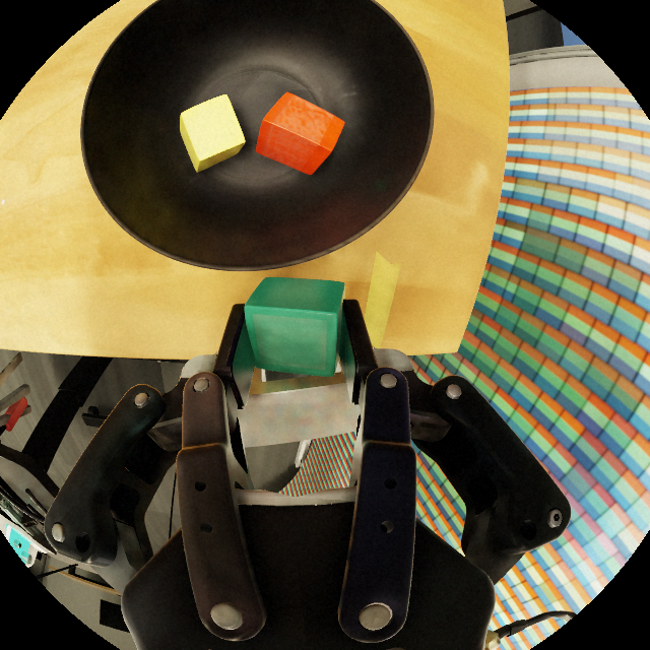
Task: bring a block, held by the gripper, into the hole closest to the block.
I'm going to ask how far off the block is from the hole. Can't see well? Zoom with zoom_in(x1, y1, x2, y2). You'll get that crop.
zoom_in(220, 230, 400, 410)
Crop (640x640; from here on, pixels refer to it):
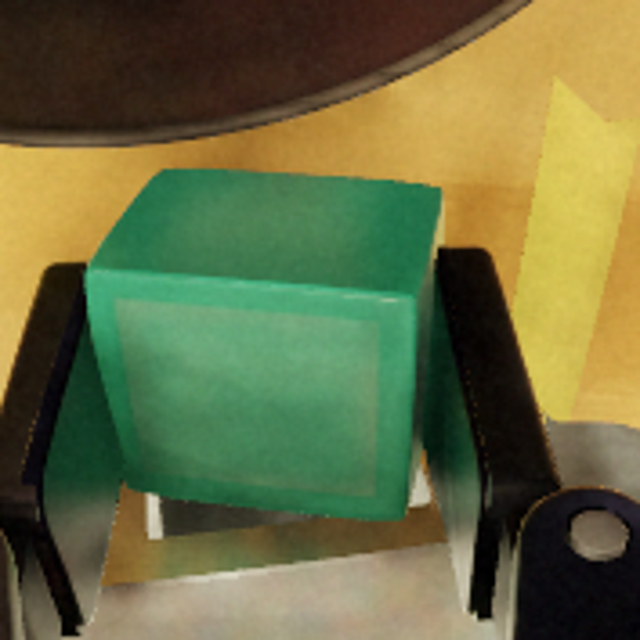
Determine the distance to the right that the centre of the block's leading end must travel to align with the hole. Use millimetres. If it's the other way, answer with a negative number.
0
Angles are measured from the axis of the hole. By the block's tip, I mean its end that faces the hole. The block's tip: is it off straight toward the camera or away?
Away, by 10°.
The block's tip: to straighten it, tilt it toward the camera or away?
Toward, by 10°.
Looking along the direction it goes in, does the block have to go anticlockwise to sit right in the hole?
Yes
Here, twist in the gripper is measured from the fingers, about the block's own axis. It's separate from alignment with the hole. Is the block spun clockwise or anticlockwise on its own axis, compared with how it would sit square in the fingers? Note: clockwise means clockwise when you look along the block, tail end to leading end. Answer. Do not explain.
clockwise
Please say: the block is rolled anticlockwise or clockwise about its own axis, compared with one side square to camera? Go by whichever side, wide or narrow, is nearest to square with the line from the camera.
clockwise
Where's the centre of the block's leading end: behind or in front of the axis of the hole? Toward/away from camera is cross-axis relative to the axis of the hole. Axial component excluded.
in front
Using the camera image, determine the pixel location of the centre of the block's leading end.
[284, 451]
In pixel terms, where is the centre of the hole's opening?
[284, 464]
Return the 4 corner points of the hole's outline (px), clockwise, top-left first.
[142, 429], [394, 402], [445, 501], [148, 539]
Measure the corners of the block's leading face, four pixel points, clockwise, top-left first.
[172, 380], [428, 405], [417, 533], [124, 499]
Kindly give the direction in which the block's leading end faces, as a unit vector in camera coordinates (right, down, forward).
[-0.04, 0.80, 0.60]
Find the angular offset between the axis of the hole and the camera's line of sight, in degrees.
55
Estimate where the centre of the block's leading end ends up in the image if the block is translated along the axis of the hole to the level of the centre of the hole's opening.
[285, 478]
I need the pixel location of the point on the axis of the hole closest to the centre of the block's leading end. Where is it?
[283, 436]
